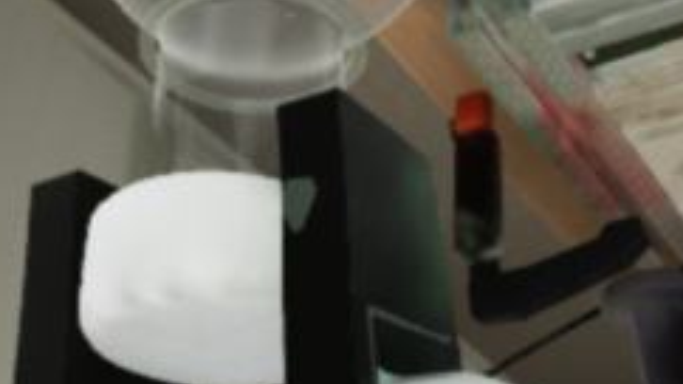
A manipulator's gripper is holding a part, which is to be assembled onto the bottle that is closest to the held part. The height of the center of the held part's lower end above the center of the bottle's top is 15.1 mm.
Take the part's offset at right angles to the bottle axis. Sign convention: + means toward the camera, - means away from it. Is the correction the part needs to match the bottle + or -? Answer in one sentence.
The correction is -.

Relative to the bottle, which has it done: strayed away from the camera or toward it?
toward

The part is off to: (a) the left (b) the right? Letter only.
a

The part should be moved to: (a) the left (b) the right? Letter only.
b

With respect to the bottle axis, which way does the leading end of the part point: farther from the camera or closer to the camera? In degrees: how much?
farther, 1 deg
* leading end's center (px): (224, 237)
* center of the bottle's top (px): (249, 124)
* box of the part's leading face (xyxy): [90, 169, 359, 293]
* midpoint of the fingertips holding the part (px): (236, 168)
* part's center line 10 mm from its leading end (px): (218, 329)
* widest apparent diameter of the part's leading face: 269 px
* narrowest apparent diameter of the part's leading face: 124 px
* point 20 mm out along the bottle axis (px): (241, 290)
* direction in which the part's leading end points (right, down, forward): [0.05, -0.77, 0.63]
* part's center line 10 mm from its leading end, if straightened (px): (219, 330)
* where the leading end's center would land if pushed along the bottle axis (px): (232, 115)
